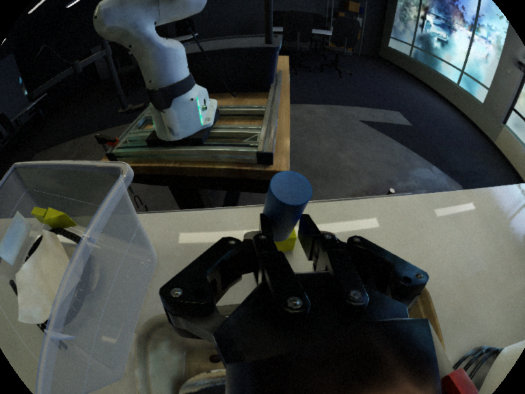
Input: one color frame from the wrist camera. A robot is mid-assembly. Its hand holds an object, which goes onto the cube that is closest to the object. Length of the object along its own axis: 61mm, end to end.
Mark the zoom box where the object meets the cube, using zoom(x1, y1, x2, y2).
zoom(210, 140, 330, 260)
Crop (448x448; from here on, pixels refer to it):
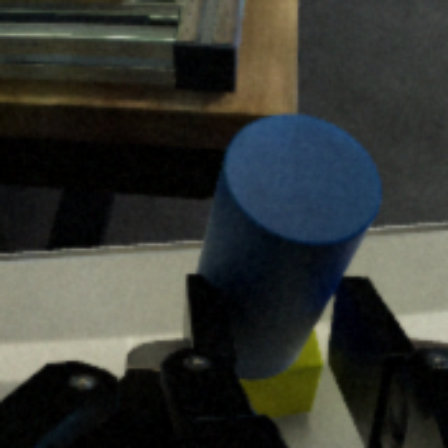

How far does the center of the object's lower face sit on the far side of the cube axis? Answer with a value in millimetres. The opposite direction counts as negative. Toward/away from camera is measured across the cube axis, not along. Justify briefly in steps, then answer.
Bottom at (246, 324), cube at (259, 324)
Gap along the axis ≈ 4.0 mm
Pushed straight on, it lands at (246, 333)
Its miss has a component of 9.3 px towards the camera
Scale that way ≈ 3.41 px/mm
Offset = 9.3 / 3.41 = 2.7 mm
Answer: -2.7

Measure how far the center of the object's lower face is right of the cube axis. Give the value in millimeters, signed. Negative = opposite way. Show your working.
Bottom at (246, 324), cube at (259, 324)
Gap along the axis ≈ 4.0 mm
Pushed straight on, it lands at (246, 333)
Its miss has a component of 12.3 px left
Scale that way ≈ 3.97 px/mm
Offset = 12.3 / 3.97 = 3.1 mm
Answer: -3.1

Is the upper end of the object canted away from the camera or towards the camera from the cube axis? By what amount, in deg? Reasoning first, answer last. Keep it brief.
If it were straight, the object would be seen about 31° from end-on
It's seen about 28° from end-on
Its upper end leans 31 - 28 = 3° towards the camera, so its bottom points away from the camera
Answer: towards, 3°

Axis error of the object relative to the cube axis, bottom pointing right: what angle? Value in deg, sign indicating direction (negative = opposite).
-9

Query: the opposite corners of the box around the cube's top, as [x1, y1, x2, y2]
[196, 272, 325, 381]

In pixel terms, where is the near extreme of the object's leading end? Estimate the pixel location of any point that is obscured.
(240, 380)

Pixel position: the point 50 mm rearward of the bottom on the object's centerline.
(294, 209)

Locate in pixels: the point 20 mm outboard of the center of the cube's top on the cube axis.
(263, 279)

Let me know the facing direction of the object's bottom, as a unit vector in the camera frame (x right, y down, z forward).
[-0.13, 0.56, 0.82]
